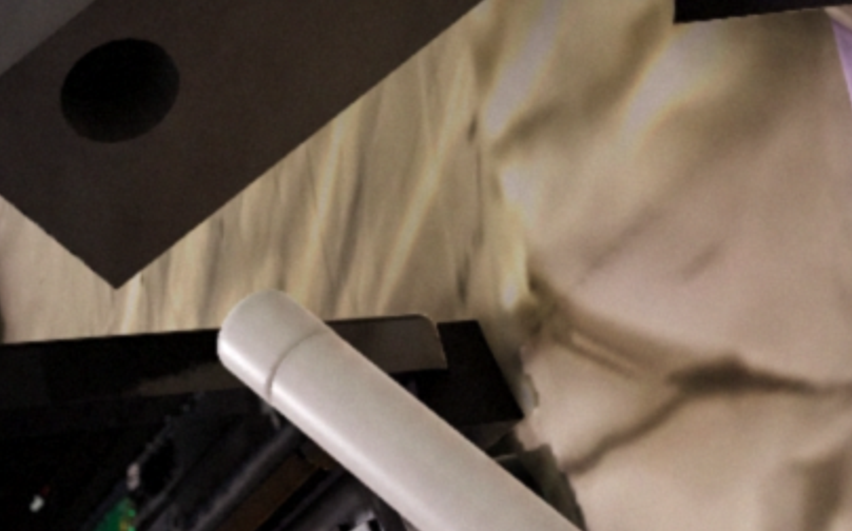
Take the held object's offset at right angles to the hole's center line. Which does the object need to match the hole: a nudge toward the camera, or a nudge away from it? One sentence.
It needs a nudge toward the camera.
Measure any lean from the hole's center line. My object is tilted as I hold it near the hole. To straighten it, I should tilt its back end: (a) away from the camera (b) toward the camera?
b
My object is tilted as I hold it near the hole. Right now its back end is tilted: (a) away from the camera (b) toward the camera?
a
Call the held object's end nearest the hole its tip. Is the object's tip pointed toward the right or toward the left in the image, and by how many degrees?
Toward the left, 15°
